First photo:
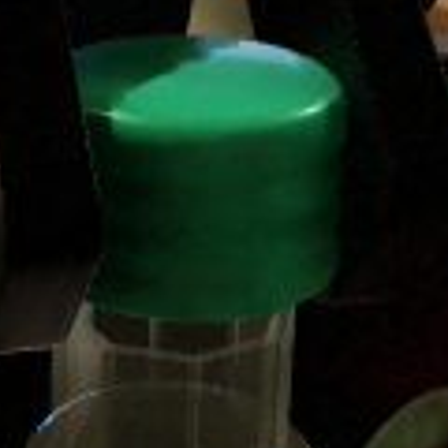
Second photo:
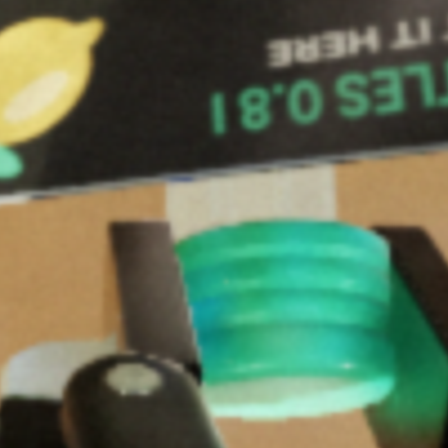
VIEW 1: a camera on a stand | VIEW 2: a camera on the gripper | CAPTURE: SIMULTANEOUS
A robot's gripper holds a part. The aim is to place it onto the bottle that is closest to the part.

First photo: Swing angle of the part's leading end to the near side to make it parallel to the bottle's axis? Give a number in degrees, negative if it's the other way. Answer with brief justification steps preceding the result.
If it were straight, the part would be seen about 66° from end-on
It's seen about 66° from end-on
Its rear end leans 66 - 66 = 0°
=> 0
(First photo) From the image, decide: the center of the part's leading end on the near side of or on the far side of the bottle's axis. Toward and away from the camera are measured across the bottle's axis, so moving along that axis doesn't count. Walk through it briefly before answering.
The first photo: leading end at [185, 260], bottle at [175, 305]
The second photo: leading end at [276, 252], bottle at [254, 240]
Let g be the gap along the axis, d the offset away from the first photo's camera, and s the offset to the right in the first photo
s ≈ 0.7 mm
In the first photo it looks 3.8 mm out along the axis: 0.9 g + 0.43 d = 3.8
In the second photo it looks 1.4 mm out along the axis: 0.95 g - 0.26 d + 0.14 s = 1.4
Solving: g = 2.4 mm, d = 3.8 mm
=> Far side
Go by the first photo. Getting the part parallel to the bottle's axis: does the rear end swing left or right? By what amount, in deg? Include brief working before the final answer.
Leading end at [185, 260]
10 mm back along its center line: [189, 151]
If it were straight, that would be at [189, 151]
The difference has a component of 0.3 px right
At about 11.91 px/mm, that's 0.3 / 11.91 = 0.0 mm
Its rear end leans asin(0.0 / 10) = 0° that way
=> 0 degrees
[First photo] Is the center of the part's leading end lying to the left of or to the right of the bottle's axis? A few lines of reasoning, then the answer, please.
Leading end at [185, 260], bottle at [175, 305]
Gap along the axis ≈ 2.4 mm
Pushed straight on, it lands at [184, 286]
Its miss has a component of 8.1 px right
Scale that way ≈ 11.75 px/mm
Offset = 8.1 / 11.75 = 0.7 mm
=> Right
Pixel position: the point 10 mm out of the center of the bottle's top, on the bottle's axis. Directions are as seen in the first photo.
[179, 195]
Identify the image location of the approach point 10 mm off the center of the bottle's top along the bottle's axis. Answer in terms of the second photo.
[257, 324]
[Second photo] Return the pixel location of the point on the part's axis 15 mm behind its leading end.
[281, 381]
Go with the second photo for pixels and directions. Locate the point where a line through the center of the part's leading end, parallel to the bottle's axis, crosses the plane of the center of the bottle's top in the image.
[275, 231]
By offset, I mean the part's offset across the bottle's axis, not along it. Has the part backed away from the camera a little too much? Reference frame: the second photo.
No
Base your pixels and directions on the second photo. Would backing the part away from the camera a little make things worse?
No
